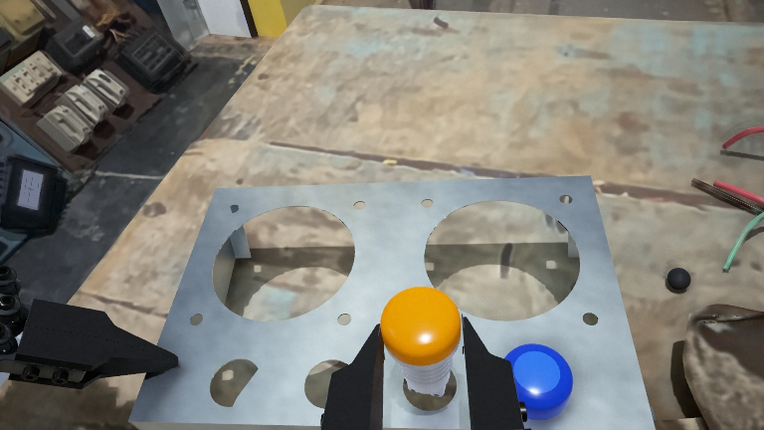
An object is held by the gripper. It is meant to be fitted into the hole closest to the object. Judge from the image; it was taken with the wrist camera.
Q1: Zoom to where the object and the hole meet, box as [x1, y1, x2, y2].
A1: [370, 290, 510, 430]
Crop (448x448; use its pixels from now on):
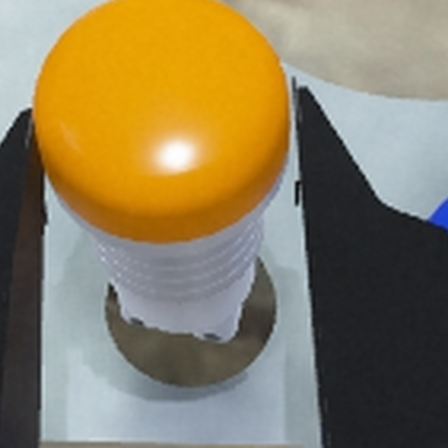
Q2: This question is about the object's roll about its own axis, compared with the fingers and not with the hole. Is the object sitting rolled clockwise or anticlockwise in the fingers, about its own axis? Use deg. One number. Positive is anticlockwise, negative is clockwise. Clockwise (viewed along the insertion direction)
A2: -15
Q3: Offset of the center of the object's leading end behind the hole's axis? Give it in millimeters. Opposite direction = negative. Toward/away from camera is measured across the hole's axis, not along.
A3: -0.2
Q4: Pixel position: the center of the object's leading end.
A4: [186, 295]
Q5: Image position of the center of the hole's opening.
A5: [190, 303]
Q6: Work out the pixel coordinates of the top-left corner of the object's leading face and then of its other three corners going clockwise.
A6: [143, 244], [250, 264], [232, 350], [122, 327]
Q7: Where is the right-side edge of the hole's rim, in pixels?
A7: [276, 294]
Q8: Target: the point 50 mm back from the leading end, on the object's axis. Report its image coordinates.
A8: [157, 81]
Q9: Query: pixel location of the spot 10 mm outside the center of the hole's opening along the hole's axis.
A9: [185, 266]
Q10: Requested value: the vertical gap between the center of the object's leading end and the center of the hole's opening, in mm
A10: 2.6 mm
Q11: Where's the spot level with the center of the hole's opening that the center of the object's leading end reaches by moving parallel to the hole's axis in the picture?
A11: [188, 305]
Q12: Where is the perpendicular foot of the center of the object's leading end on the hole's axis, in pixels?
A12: [189, 294]
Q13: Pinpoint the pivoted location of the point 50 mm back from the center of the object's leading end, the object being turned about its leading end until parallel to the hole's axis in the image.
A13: [160, 77]
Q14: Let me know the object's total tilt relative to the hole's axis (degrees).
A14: 1°
